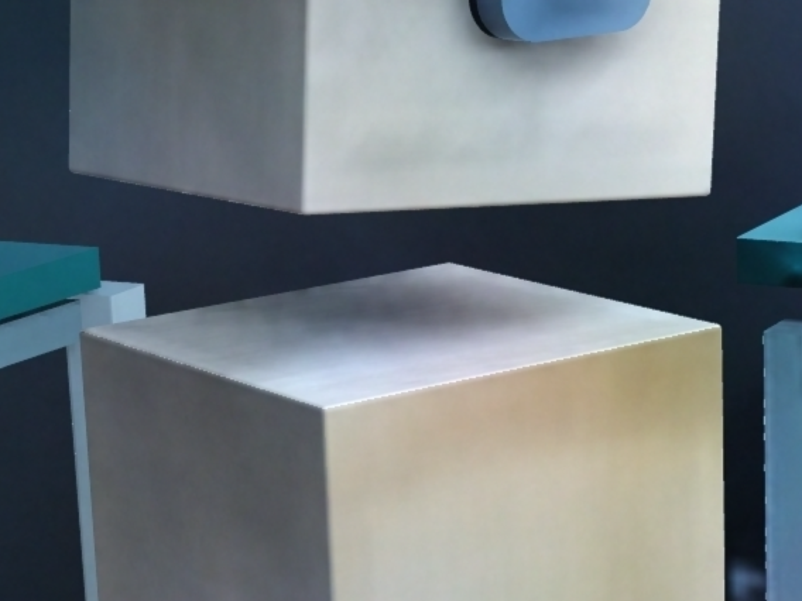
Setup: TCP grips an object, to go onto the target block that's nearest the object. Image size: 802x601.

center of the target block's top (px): [393, 326]
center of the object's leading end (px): [382, 184]
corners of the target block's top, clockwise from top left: [74, 328], [450, 260], [726, 324], [322, 409]
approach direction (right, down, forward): [0.04, 0.97, 0.24]
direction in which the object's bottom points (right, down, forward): [-0.02, 0.99, 0.17]
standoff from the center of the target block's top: 18.0 mm
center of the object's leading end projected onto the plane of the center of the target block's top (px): [388, 320]
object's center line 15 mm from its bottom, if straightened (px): [377, 67]
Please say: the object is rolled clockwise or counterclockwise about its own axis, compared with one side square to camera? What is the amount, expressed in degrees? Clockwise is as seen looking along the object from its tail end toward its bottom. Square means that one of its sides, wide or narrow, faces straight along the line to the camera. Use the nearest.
counterclockwise, 33°
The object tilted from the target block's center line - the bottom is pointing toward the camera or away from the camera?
toward
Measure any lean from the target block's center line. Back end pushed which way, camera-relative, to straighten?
Toward the camera.
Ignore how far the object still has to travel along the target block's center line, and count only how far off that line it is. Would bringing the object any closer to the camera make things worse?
No
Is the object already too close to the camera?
No
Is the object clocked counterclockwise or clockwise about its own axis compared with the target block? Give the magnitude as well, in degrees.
clockwise, 1°
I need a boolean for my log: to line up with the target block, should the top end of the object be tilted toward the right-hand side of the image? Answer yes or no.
no
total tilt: 6°
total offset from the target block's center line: 3.7 mm
